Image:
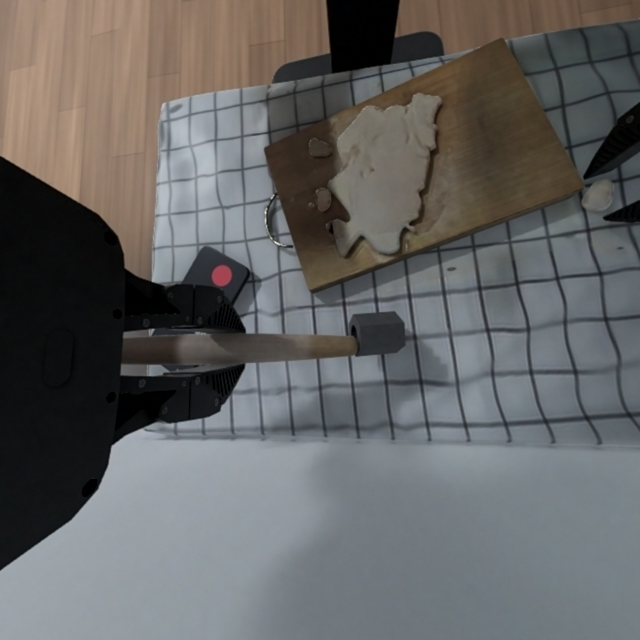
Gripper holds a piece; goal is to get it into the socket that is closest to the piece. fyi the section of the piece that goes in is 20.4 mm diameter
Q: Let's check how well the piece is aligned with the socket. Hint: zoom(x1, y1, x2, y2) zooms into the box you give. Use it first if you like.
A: zoom(280, 300, 400, 420)
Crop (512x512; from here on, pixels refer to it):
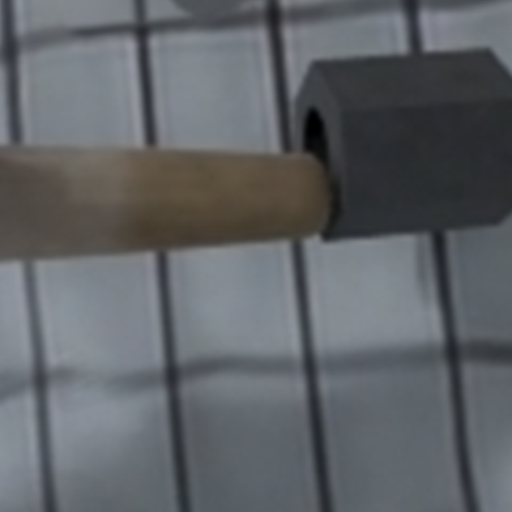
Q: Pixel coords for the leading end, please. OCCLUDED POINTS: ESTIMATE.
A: (323, 196)
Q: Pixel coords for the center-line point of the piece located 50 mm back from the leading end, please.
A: (95, 200)
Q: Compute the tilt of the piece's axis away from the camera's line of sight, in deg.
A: 72°
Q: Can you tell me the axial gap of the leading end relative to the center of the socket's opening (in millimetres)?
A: 1 mm
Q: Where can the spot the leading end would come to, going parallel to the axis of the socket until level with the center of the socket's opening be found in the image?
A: (328, 195)
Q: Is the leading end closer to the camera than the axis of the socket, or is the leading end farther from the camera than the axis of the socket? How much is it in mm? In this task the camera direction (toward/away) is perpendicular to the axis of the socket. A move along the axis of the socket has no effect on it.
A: Can't tell exactly from this view: probably between 14 mm closer and 1 mm farther. A closer look or another angle would help.
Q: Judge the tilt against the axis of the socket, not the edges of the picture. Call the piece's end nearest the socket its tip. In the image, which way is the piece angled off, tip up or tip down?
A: Tip down
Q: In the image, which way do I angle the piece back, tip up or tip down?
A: Tip up
